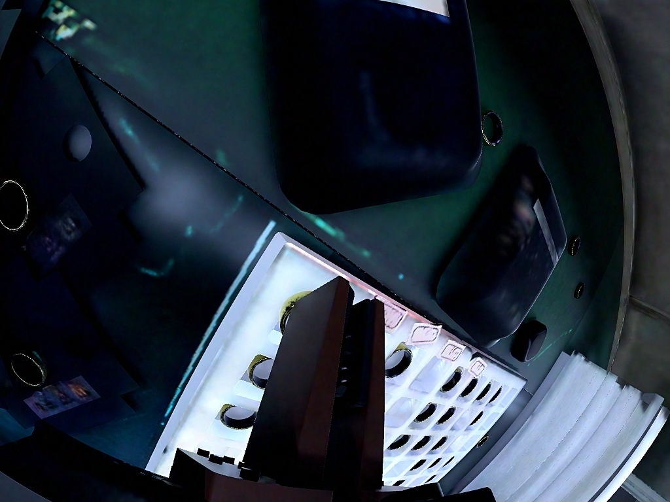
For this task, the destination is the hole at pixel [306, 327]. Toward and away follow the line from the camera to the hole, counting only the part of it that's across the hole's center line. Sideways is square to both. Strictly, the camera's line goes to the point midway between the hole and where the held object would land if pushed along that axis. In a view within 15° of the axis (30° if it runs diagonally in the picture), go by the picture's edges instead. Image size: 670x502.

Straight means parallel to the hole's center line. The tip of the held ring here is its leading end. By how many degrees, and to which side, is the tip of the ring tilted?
10° to the right
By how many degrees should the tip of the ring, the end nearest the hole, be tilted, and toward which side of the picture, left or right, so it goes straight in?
10° to the left
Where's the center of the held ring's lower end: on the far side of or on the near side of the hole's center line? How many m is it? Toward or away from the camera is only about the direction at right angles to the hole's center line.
near side, 0.0122 m
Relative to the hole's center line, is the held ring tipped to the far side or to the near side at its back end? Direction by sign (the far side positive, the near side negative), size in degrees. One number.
2
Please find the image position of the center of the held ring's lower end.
(307, 314)
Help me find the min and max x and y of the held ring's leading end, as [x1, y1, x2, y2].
[278, 290, 335, 336]
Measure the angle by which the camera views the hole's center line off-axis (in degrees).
37°
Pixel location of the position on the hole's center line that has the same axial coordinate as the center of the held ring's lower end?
(313, 338)
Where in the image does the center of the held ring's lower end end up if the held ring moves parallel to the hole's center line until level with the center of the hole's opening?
(301, 304)
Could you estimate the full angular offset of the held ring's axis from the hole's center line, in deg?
10°
